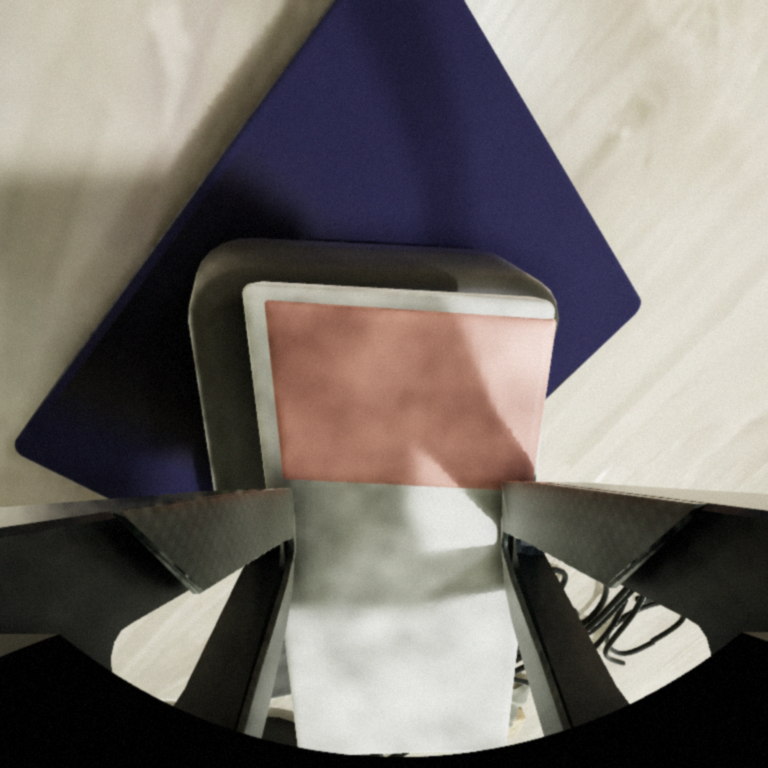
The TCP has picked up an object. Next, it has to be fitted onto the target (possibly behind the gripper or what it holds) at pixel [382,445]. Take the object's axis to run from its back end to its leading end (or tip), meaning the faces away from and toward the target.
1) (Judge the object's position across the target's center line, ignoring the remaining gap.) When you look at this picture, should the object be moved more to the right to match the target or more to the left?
right
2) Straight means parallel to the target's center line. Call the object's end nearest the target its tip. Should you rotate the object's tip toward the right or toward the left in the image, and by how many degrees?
Toward the left, 8.7°
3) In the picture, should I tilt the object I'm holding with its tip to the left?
Yes
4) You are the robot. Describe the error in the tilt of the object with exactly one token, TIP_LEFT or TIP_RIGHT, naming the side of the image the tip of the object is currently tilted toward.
TIP_RIGHT
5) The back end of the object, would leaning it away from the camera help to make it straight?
Yes
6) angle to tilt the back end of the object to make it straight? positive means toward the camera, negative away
-20.5°
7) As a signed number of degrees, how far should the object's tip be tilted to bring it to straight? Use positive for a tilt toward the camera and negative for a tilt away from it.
+20.5°
